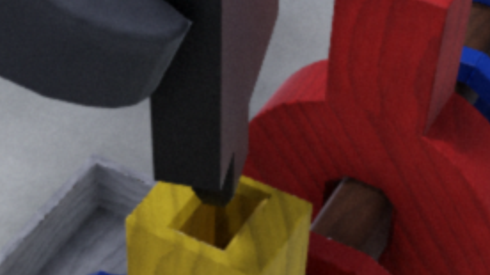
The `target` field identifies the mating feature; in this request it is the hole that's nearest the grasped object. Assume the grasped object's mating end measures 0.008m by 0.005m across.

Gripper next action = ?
Turn the grasped object 16° clockwise, as seen from its upper end. Then guide it straight in.
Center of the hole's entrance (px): [220, 210]
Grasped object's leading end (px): [220, 188]
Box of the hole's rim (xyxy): [172, 175, 265, 248]
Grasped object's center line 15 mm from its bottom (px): [220, 92]
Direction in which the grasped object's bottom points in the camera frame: [-0.01, 0.74, 0.67]
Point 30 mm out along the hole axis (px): [228, 4]
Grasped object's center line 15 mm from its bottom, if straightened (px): [223, 90]
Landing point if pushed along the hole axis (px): [219, 207]
